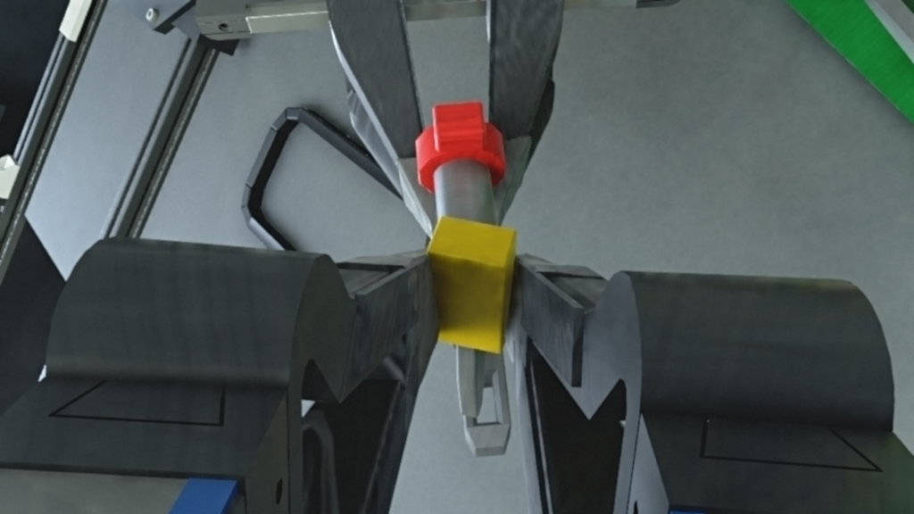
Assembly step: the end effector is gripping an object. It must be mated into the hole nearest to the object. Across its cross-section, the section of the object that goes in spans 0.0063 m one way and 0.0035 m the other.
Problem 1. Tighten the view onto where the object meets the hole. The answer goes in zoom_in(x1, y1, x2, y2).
zoom_in(380, 310, 560, 490)
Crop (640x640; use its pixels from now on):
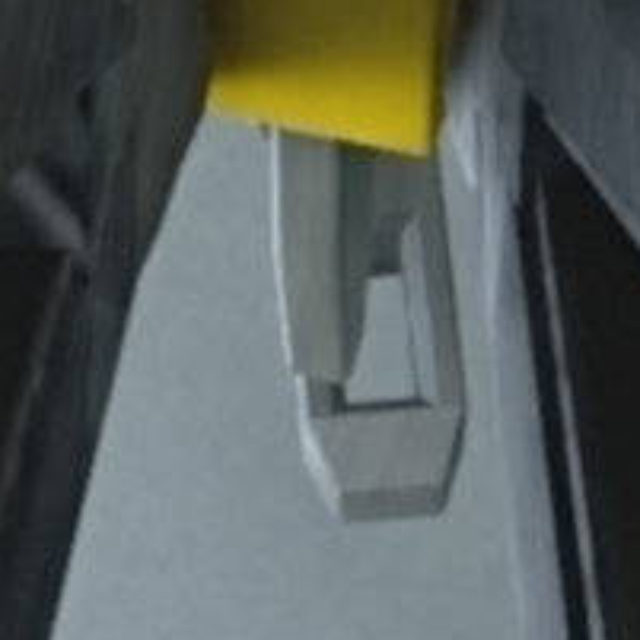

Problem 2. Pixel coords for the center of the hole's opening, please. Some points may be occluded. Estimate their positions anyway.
(375, 311)

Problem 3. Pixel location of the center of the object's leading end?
(326, 351)

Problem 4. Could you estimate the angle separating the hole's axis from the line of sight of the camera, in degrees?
19°

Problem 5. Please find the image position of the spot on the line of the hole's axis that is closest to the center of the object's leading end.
(375, 287)

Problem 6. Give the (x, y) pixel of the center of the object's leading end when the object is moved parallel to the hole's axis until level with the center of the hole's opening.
(326, 374)

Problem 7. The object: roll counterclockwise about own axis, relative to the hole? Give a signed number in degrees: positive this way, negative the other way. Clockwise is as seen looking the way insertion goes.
-19

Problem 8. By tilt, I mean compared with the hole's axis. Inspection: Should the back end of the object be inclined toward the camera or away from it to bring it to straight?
The back end should be inclined 13° toward the camera.

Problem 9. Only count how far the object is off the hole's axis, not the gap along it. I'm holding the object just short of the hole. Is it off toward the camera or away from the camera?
It's off toward the camera.

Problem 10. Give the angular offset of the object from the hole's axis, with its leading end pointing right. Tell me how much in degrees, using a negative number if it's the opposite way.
-1

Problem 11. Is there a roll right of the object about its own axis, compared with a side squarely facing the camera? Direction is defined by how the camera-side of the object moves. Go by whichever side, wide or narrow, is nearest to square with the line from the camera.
no
